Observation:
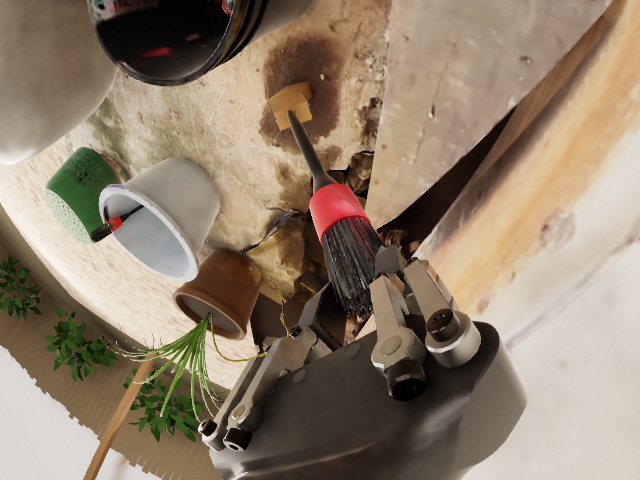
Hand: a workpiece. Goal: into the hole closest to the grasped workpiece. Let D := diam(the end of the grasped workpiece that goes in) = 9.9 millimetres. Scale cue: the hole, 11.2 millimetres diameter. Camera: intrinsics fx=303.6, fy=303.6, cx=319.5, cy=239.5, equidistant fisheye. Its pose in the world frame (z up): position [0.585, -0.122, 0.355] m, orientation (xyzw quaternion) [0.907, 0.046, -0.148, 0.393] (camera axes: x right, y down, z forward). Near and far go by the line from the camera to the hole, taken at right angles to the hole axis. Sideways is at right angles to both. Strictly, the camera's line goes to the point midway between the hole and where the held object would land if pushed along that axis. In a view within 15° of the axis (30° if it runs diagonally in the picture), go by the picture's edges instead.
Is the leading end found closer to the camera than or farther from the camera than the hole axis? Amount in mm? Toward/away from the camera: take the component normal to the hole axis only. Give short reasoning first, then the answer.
Leading end at [289, 111], hole at [291, 115]
Gap along the axis ≈ 3.5 mm
Pushed straight in, it lands at [288, 109]
Its miss has a component of 6.2 px closer to the camera
Scale that way ≈ 0.86 px/mm
Offset = 6.2 / 0.86 = 7.2 mm
Answer: 7.2 mm closer

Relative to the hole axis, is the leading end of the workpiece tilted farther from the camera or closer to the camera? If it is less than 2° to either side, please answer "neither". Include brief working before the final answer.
Leading end at [289, 111]
50 mm back along its center line: [300, 133]
If it were straight, that would be at [299, 130]
The difference has a component of 3.3 px farther from the camera
At about 0.98 px/mm, that's 3.3 / 0.98 = 3.4 mm
Its back end leans asin(3.4 / 50) = 4° that way, so its leading end points closer to the camera
Answer: closer

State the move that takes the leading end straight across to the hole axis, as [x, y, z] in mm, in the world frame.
[2.2, -6.7, -1.4]

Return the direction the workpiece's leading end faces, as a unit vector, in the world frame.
[-0.55, 0.06, -0.83]

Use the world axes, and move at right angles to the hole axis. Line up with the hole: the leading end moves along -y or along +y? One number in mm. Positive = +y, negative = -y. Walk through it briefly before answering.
Move right ≈ 0.3 mm, along [0.80, 0.32, -0.51]
Move farther from the camera ≈ 7.2 mm, along [0.27, -0.95, -0.17]
y: 0.3 × 0.32 + 7.2 × -0.95 = -6.7 mm
Answer: -6.7

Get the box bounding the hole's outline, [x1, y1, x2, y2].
[286, 110, 297, 120]

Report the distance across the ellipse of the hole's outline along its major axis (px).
11

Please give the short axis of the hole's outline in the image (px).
10

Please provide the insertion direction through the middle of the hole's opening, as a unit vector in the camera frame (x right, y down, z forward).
[-0.25, -0.70, 0.67]

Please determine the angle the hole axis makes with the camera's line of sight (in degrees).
24

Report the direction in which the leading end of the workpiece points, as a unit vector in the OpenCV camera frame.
[-0.27, -0.74, 0.62]
